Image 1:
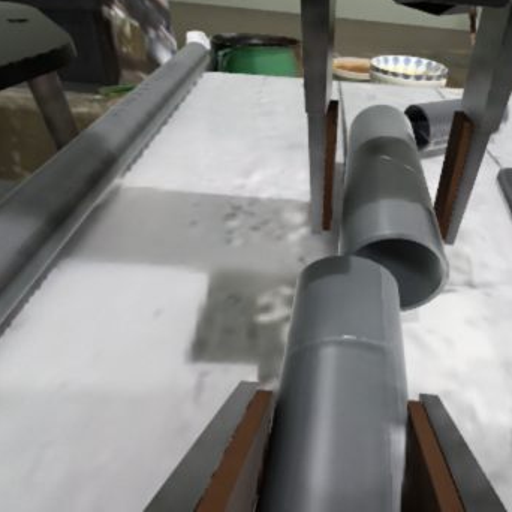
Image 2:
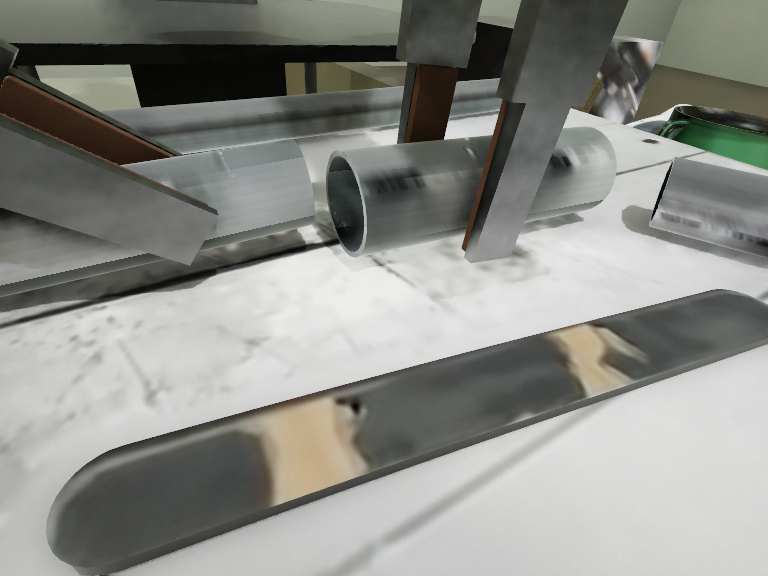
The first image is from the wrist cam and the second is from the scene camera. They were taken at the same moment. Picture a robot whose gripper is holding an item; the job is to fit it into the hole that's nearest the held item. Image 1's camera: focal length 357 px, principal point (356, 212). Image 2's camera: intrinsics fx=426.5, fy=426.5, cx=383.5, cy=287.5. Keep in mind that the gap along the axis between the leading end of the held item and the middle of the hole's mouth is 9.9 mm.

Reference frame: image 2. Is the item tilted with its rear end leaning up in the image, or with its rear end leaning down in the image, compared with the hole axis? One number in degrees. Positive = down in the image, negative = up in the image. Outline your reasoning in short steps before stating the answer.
Leading end at (300, 183)
50 mm back along its center line: (126, 216)
If it were straight, that would be at (122, 209)
The difference has a component of 7.6 px down in the image
At about 3.81 px/mm, that's 7.6 / 3.81 = 2.0 mm
Its rear end leans asin(2.0 / 50) = 2° that way, so its leading end points up in the image
Answer: +2
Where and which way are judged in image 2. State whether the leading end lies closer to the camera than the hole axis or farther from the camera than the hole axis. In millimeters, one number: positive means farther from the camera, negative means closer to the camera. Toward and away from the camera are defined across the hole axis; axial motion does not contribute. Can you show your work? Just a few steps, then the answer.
Image 2: leading end at (300, 183), hole at (345, 205)
Image 1: leading end at (347, 290), hole at (392, 275)
Let g be the gap along the axis, d the offset away from image 2's camera, and s the offset downward in image 2
s ≈ -8.8 mm
In image 2 it looks 12.8 mm out along the axis: 0.94 g + 0.34 d + 0.01 s = 12.8
In image 1 it looks -12.2 mm across the axis (right is positive): -0.97 d + 0.25 s = -12.2
Solving: g = 10.0 mm, d = 10.3 mm
Answer: +10.3
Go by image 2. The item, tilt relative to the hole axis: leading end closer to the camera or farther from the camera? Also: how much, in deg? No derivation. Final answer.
Closer, 2°
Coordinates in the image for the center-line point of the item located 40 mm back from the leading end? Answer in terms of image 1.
(334, 470)
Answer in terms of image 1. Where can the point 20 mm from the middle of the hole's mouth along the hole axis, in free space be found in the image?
(397, 334)
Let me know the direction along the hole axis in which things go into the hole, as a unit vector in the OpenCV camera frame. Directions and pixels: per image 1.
[0.02, -0.60, 0.80]
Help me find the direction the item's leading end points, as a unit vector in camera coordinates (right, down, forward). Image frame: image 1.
[0.04, -0.64, 0.77]
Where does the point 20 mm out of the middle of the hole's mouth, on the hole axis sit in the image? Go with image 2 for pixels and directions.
(282, 216)
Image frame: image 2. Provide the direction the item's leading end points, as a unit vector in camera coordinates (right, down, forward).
[0.90, -0.27, 0.35]
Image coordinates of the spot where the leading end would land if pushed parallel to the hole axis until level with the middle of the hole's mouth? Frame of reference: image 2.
(330, 178)
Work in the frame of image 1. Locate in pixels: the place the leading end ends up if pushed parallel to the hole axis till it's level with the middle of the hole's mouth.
(348, 263)
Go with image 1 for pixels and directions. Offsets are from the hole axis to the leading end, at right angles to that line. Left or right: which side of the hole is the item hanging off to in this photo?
left
